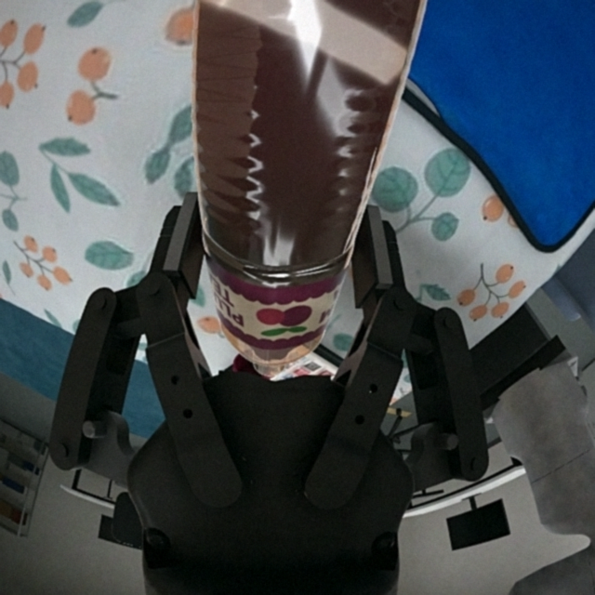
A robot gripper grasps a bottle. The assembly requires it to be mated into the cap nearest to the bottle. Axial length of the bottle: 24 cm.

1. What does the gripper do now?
Tilt the bottle's tail end 12.0 degrees away from the camera, pivoting on its leading end. Shift the bottle 13.6 mm left and 4.0 mm away from the camera. Then guide it straight in.
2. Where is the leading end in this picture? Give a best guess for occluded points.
(269, 360)
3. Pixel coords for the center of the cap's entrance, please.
(252, 364)
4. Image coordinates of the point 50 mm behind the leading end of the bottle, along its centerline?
(272, 326)
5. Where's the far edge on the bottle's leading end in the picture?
(270, 346)
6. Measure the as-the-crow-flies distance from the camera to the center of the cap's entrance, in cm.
23.2 cm
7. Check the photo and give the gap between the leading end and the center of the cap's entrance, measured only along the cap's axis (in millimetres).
10.6 mm
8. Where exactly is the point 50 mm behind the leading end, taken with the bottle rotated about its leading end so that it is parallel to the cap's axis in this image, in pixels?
(273, 313)
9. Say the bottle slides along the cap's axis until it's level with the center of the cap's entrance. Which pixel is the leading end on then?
(269, 369)
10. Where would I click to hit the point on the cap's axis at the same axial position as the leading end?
(252, 356)
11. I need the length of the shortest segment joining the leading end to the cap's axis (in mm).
14.2 mm
